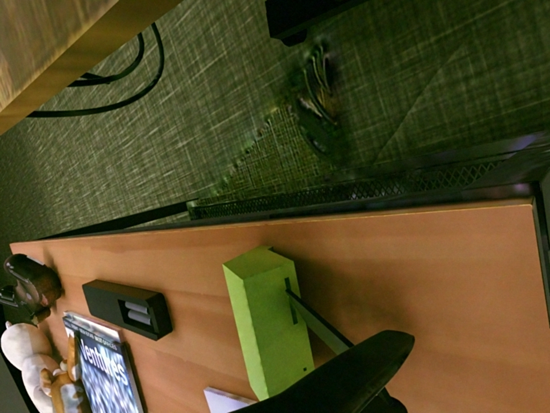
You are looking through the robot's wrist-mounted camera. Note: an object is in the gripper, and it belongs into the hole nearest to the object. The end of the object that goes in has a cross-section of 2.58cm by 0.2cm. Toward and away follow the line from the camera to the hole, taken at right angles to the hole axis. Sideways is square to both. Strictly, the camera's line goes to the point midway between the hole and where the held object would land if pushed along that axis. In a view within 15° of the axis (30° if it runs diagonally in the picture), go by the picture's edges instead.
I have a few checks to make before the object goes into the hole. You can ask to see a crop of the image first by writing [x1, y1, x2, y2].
[240, 250, 380, 390]
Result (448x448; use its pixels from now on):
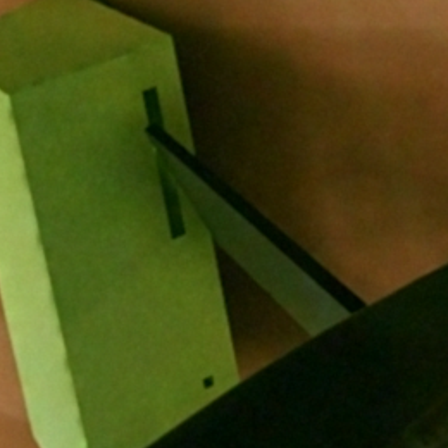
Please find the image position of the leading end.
x=182, y=180
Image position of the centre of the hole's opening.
x=164, y=163
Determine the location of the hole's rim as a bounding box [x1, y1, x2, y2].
[141, 86, 185, 240]
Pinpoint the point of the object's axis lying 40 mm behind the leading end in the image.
x=312, y=300
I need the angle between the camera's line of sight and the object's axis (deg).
34°
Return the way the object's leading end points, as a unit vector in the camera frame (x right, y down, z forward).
[-0.36, -0.11, 0.93]
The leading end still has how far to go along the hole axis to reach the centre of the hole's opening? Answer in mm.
2 mm
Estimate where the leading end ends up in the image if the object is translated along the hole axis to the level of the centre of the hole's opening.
x=176, y=175
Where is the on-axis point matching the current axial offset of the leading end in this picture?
x=170, y=167
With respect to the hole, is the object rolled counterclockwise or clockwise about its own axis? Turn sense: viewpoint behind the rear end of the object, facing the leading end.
counterclockwise
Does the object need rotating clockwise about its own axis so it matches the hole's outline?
yes
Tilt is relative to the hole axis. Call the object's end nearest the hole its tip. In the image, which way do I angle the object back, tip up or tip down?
Tip down
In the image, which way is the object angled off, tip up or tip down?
Tip up
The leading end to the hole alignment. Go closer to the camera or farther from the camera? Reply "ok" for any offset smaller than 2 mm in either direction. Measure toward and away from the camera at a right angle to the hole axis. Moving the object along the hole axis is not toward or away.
closer
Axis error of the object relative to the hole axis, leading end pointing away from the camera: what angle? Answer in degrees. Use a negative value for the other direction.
0
